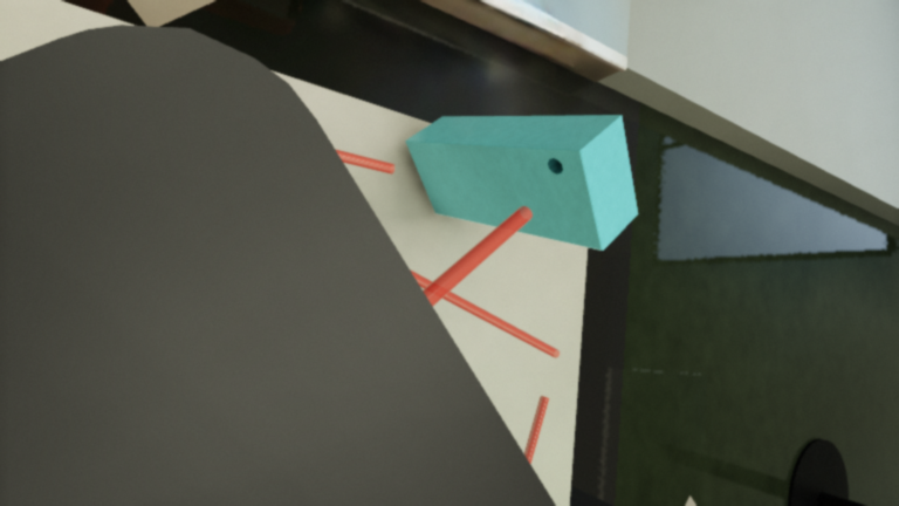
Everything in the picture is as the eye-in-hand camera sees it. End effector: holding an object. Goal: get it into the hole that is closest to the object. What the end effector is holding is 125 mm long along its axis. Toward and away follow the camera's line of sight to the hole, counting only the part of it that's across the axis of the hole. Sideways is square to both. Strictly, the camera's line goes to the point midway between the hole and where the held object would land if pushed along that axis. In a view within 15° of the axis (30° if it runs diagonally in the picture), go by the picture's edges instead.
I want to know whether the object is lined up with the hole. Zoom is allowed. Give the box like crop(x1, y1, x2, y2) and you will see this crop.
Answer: crop(450, 120, 600, 270)
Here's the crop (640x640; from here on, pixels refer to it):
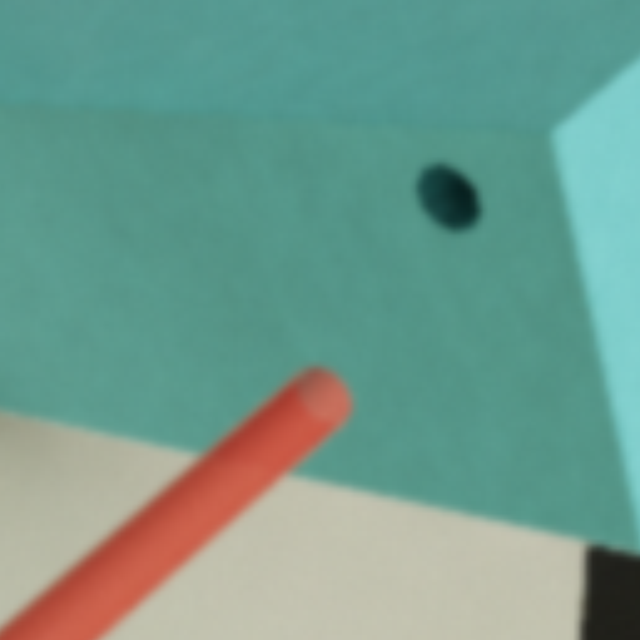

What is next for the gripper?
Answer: Swing the object's tail end 5° to the far side, pivoting on its leading end. Move the object 6 mm toward the top of the picture and 3 mm to the far side. Then slide it straight in.
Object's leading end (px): (324, 395)
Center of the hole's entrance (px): (448, 198)
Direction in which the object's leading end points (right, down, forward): [0.65, -0.54, 0.53]
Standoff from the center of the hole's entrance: 27 mm
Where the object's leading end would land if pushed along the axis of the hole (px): (512, 231)
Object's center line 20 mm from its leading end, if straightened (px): (166, 532)
